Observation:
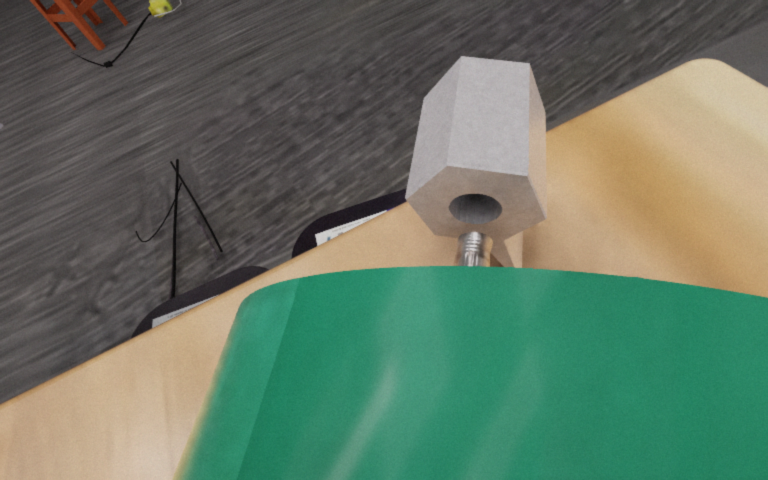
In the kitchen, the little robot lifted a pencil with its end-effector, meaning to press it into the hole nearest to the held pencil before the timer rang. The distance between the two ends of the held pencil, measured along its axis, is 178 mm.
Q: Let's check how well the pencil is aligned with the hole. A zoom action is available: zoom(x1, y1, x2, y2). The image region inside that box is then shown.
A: zoom(430, 160, 530, 260)
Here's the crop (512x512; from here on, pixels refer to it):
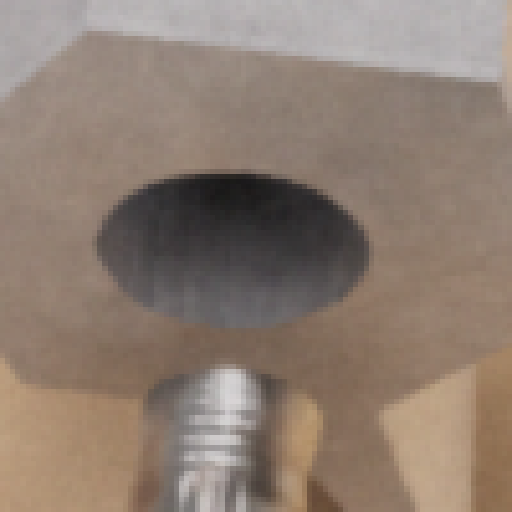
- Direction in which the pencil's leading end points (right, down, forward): [0.19, -0.85, 0.49]
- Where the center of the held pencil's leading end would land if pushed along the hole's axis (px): (241, 274)
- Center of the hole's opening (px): (228, 253)
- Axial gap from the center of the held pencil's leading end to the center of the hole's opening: 7.7 mm
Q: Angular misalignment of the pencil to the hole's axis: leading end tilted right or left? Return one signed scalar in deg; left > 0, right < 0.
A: -0.9
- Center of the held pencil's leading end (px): (230, 415)
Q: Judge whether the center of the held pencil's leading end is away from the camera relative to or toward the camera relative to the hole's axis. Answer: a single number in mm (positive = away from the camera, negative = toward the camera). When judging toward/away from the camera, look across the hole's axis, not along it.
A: 1.7
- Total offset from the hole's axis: 1.8 mm
